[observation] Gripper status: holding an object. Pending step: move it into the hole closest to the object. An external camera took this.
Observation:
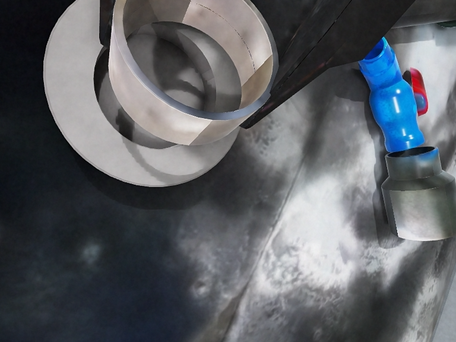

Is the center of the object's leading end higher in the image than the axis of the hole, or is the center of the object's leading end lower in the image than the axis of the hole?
lower

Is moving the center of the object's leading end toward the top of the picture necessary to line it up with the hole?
yes

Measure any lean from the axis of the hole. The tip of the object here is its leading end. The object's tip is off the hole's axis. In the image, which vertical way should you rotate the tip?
Up

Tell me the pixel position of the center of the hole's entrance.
x=161, y=87

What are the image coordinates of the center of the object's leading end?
x=184, y=78

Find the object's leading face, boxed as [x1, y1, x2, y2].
[108, 15, 246, 145]

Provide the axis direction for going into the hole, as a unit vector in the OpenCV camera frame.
[-0.47, -0.06, 0.88]

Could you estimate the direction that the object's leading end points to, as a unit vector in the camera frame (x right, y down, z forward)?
[-0.42, 0.23, 0.88]

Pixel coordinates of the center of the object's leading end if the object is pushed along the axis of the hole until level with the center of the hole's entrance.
x=165, y=91

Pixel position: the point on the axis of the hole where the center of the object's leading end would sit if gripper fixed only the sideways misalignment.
x=179, y=74
